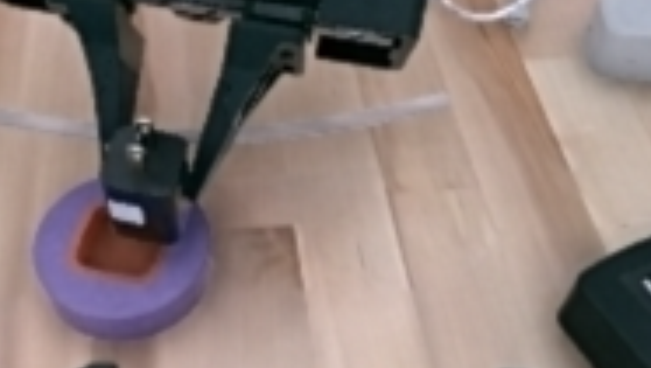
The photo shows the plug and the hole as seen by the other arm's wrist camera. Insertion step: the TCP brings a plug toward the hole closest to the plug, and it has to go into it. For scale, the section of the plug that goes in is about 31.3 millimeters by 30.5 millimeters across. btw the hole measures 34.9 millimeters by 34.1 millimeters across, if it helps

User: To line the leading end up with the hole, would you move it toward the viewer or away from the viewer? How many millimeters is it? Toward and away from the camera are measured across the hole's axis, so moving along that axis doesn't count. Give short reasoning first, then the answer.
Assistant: Leading end at (152, 211), hole at (121, 240)
Gap along the axis ≈ 7.9 mm
Pushed straight in, it lands at (154, 222)
Its miss has a component of 10.5 px away from the viewer
Scale that way ≈ 1.86 px/mm
Offset = 10.5 / 1.86 = 5.6 mm
Answer: toward, 5.6 mm

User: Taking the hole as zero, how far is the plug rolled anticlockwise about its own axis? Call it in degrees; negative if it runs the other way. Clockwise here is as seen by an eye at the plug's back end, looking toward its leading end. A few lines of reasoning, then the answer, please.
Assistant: Across its leading end, its midline runs from (117, 205) to (187, 218)
Matched to the hole, that would run from (117, 204) to (187, 219)
So it's rolled about 1° anticlockwise
Answer: 1

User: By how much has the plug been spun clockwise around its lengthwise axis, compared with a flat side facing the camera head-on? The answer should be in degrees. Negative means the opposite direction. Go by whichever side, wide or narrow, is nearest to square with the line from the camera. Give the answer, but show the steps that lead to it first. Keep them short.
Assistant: Across its leading end, its midline runs from (117, 205) to (187, 218)
Square to the camera, that would run from (116, 217) to (188, 206)
So it's rolled about 24° clockwise
Answer: 24
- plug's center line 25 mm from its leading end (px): (147, 179)
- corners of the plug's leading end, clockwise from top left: (127, 176), (196, 189), (178, 249), (107, 235)
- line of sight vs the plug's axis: 32°
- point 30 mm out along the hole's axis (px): (111, 196)
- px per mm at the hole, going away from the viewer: 1.9
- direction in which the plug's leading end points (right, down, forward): [0.00, 0.49, 0.87]
